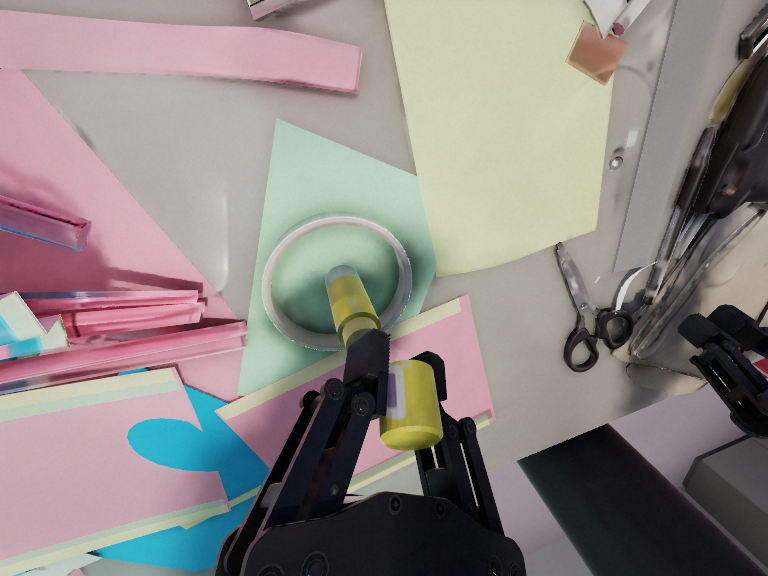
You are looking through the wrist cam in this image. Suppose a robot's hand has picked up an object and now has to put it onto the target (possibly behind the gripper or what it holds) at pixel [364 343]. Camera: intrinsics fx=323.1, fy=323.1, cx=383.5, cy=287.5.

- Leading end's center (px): [405, 374]
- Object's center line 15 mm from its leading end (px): [409, 413]
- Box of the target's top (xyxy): [345, 328, 381, 358]
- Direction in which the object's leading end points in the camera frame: [-0.04, -0.73, 0.68]
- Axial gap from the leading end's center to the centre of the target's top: 26 mm
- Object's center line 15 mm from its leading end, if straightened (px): [419, 404]
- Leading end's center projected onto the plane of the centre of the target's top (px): [387, 334]
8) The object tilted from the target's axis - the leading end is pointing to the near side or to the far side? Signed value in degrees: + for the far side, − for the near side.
-15
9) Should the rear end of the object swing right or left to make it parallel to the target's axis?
Right
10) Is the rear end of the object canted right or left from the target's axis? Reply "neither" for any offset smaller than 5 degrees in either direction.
Left
